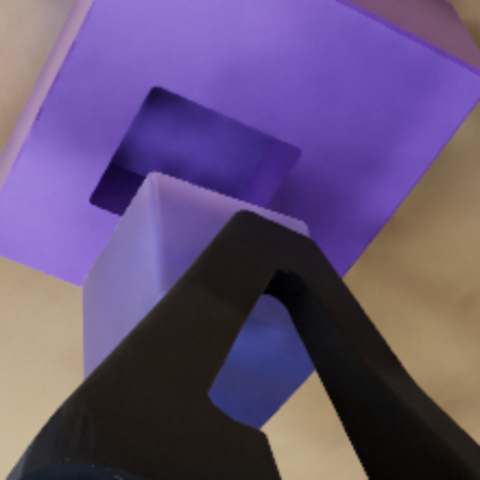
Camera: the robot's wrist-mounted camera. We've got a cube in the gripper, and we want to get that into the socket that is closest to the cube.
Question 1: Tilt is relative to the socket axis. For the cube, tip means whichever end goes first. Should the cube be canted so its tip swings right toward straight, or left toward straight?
Right

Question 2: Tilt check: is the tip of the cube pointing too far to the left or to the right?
left

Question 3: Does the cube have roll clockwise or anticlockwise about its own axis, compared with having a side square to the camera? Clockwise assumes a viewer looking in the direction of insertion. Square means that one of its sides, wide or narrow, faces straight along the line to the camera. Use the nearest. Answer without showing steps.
Clockwise

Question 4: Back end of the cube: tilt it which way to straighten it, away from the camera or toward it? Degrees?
Toward the camera, 4°

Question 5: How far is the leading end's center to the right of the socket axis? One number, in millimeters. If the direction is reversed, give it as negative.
0
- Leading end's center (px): [192, 252]
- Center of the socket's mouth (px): [193, 177]
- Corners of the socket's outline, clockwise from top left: [153, 84], [304, 150], [228, 259], [87, 202]
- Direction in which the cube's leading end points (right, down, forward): [-0.07, -0.61, 0.79]
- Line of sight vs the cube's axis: 45 deg
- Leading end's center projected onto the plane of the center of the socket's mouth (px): [191, 177]
